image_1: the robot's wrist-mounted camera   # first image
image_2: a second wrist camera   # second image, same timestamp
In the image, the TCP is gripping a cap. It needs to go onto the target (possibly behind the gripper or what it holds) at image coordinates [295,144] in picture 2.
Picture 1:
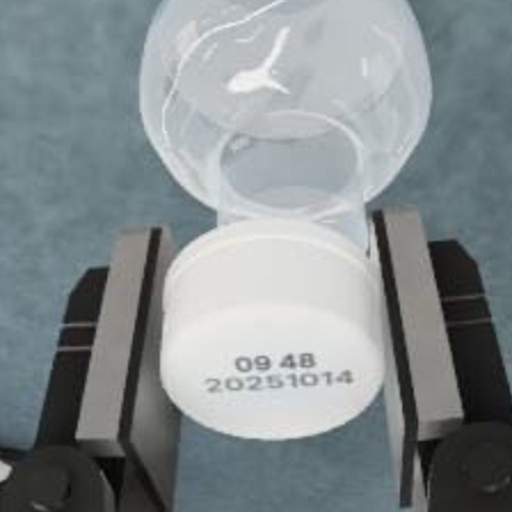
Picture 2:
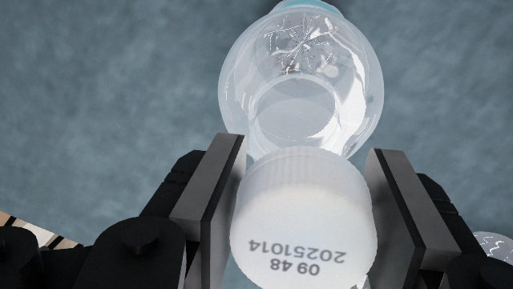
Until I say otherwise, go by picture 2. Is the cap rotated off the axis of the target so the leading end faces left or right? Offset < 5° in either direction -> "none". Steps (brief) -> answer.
Leading end at (302, 204)
10 mm back along its center line: (301, 233)
If it were straight, that would be at (301, 231)
The difference has a component of 0.3 px right
At about 4.9 px/mm, that's 0.3 / 4.9 = 0.1 mm
Its tail end leans asin(0.1 / 10) = 1° that way, so its leading end points left
=> none
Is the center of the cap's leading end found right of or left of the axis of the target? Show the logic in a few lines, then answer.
Leading end at (302, 204), target at (295, 144)
Gap along the axis ≈ 17.3 mm
Pushed straight on, it lands at (303, 169)
Its miss has a component of 9.0 px right
Scale that way ≈ 3.75 px/mm
Offset = 9.0 / 3.75 = 2.4 mm
=> right
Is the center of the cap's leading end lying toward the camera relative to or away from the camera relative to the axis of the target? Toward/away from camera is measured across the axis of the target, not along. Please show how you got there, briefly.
Picture 2: leading end at (302, 204), target at (295, 144)
Picture 1: leading end at (272, 297), target at (292, 244)
Let g be the gap along the axis, d the offset away from picture 2's camera, and s the offset to the right in picture 2
s ≈ 2.4 mm
In picture 2 it looks 13.8 mm out along the axis: 0.41 g + 0.91 d - 0.03 s = 13.8
In picture 1 it looks 7.4 mm out along the axis: 0.71 g - 0.7 d + 0.09 s = 7.4
Solving: g = 17.4 mm, d = 7.4 mm
=> away
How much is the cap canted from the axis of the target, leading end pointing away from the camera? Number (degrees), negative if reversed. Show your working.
Leading end at (302, 204)
10 mm back along its center line: (301, 233)
If it were straight, that would be at (301, 231)
The difference has a component of 1.1 px away from the camera
At about 3.95 px/mm, that's 1.1 / 3.95 = 0.3 mm
Its tail end leans asin(0.3 / 10) = 2° that way, so its leading end points toward the camera
=> -2
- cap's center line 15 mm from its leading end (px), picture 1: (272, 385)
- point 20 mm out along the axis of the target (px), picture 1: (297, 342)
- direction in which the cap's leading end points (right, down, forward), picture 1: [0.00, -0.67, 0.74]
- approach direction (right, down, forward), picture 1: [-0.01, -0.69, 0.72]
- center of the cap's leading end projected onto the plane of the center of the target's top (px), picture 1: (270, 213)
